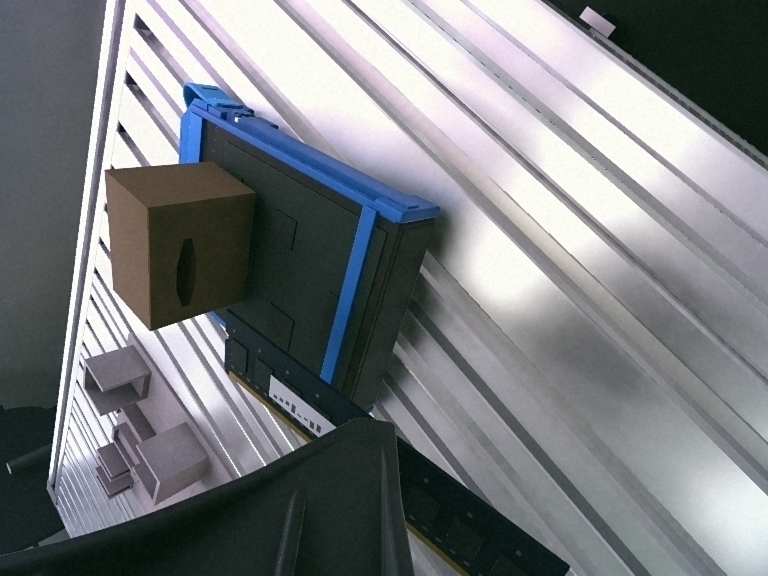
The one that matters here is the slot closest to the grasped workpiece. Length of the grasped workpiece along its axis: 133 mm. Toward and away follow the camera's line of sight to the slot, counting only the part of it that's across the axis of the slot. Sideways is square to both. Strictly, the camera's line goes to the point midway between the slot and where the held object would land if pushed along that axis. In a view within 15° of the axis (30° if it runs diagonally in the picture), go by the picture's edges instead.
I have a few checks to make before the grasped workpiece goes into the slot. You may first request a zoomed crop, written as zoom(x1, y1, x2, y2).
zoom(40, 130, 480, 570)
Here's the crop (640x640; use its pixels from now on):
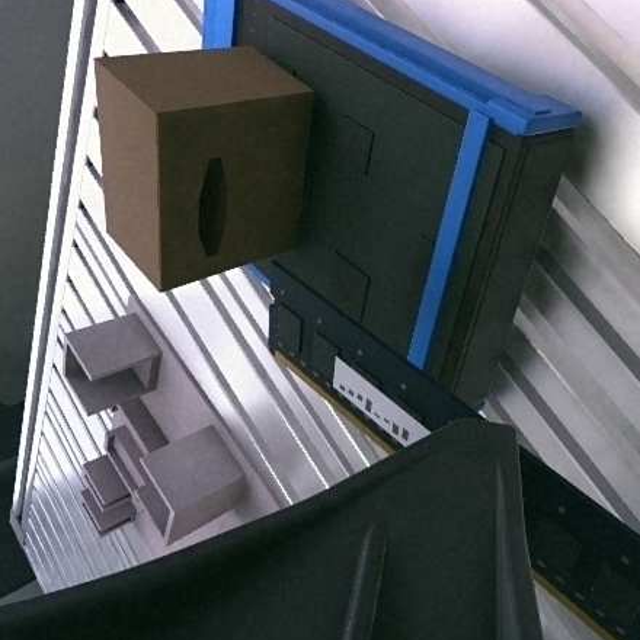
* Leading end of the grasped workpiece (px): (271, 307)
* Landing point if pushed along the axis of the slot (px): (190, 225)
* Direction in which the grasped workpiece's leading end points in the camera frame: [-0.77, -0.44, 0.45]
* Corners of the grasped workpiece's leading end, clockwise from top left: (270, 261), (275, 260), (272, 348), (267, 350)

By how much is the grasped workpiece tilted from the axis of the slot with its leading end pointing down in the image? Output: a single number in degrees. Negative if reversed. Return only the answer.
5

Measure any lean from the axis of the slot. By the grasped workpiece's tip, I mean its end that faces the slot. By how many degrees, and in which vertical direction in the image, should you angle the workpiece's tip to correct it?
5° up
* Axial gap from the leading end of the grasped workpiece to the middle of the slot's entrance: 42 mm
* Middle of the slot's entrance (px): (213, 209)
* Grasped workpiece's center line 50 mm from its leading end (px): (403, 413)
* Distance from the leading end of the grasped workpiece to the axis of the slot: 8 mm
